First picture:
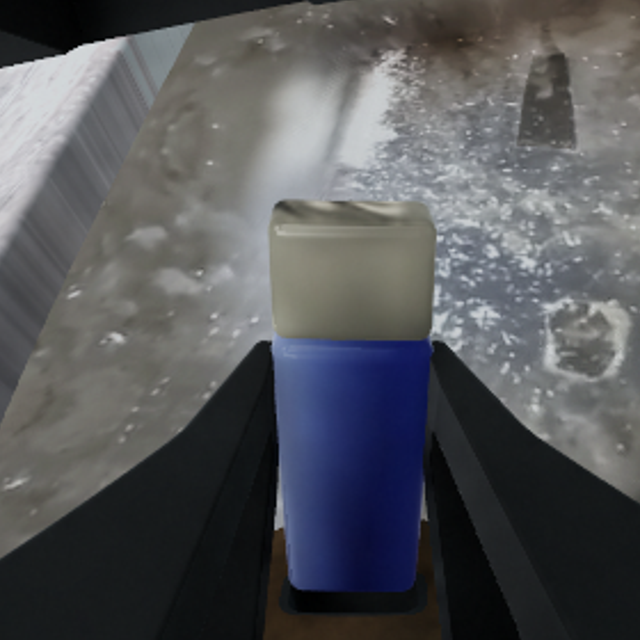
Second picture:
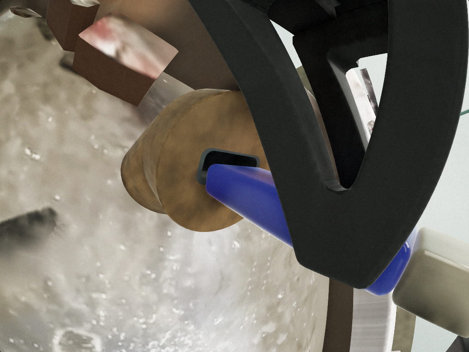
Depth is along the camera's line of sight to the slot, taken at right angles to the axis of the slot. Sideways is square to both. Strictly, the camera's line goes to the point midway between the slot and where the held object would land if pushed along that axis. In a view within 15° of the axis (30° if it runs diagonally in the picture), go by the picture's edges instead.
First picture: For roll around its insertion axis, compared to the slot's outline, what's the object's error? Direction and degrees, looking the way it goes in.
Counterclockwise 3°
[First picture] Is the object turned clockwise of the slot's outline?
No.
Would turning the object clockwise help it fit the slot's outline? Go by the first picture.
Yes.
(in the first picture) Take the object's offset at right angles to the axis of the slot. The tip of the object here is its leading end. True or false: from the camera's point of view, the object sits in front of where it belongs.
False
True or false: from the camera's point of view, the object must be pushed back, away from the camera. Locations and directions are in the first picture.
False
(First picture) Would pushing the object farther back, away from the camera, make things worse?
Yes
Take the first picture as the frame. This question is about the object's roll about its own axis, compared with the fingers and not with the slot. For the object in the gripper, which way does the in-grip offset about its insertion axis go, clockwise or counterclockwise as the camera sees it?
clockwise
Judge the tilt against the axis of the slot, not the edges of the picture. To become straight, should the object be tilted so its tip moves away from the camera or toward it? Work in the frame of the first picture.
It should be tilted so its tip moves toward the camera.
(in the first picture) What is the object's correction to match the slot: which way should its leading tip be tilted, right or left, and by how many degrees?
Right, 4 degrees
